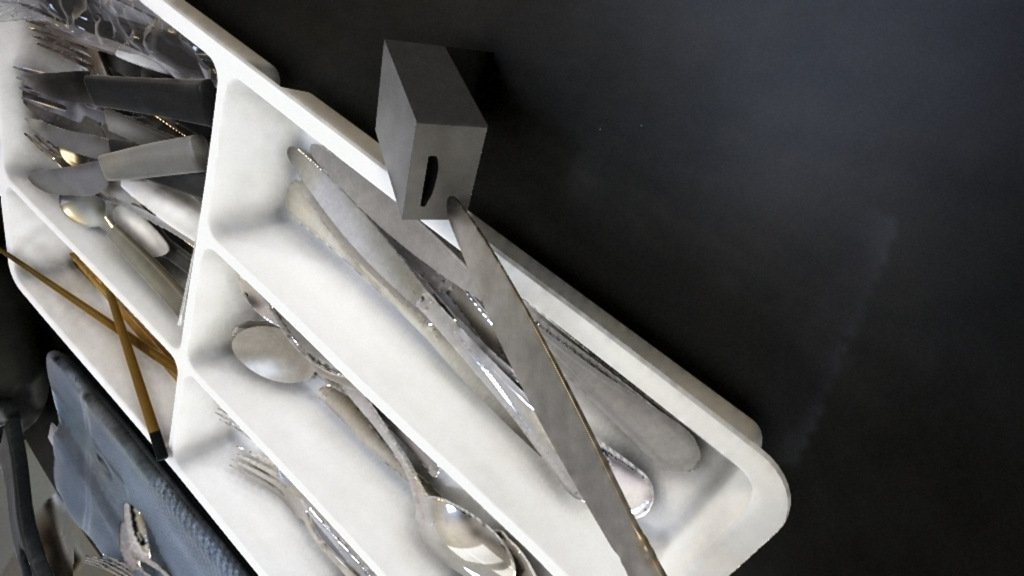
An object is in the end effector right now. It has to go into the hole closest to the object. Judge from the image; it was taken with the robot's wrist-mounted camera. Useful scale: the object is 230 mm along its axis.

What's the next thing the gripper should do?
Tilt the object's back end 5° left, pivoting on its leading end. Shift the object 3.1 mm left and 7.3 mm closer to the camera. Then slide it straight in.

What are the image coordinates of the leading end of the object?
(448, 200)

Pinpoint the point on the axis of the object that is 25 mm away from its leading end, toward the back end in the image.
(474, 249)

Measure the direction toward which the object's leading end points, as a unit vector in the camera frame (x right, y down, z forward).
[-0.37, -0.65, 0.66]

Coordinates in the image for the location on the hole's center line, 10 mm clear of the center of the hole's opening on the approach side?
(437, 201)

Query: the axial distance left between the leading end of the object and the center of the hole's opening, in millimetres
2.4

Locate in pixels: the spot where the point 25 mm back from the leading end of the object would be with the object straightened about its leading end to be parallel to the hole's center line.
(468, 253)

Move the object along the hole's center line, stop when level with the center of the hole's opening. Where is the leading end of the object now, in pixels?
(446, 196)
